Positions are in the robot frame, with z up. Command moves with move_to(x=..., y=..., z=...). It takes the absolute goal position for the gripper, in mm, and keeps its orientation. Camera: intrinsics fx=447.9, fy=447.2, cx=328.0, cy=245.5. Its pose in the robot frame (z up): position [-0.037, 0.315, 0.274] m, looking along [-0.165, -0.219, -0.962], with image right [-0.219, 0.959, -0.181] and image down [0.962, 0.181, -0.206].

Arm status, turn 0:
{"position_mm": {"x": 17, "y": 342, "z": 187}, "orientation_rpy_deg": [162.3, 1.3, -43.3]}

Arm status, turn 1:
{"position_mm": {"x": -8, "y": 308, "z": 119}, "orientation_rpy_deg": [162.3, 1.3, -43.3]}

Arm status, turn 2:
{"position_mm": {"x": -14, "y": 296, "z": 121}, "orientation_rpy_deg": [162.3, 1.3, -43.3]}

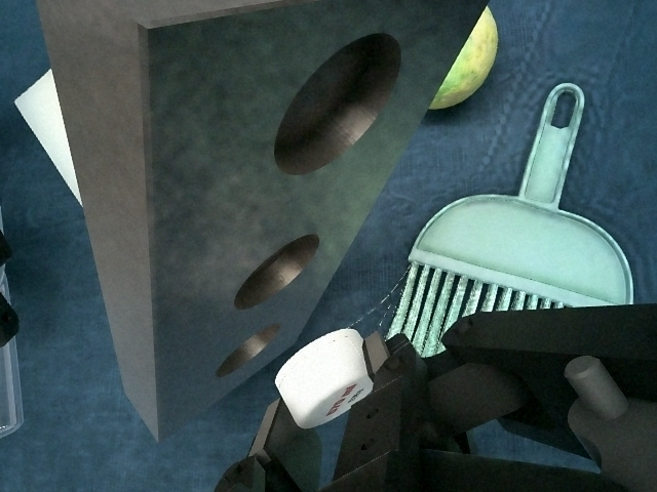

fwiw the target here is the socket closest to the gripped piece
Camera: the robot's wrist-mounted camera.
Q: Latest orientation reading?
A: [162.3, 1.3, -43.3]
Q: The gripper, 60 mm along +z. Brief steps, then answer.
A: Now at {"x": -14, "y": 296, "z": 121}
Move by {"x": 0, "y": 0, "z": 60}
x: -14 + 0 = -14
y: 296 + 0 = 296
z: 121 + 60 = 181
Final answer: move_to(x=-14, y=296, z=181)
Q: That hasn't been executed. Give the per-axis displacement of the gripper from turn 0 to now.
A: {"x": -31, "y": -46, "z": -66}
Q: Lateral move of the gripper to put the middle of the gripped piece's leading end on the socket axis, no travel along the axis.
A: move_to(x=-22, y=302, z=129)
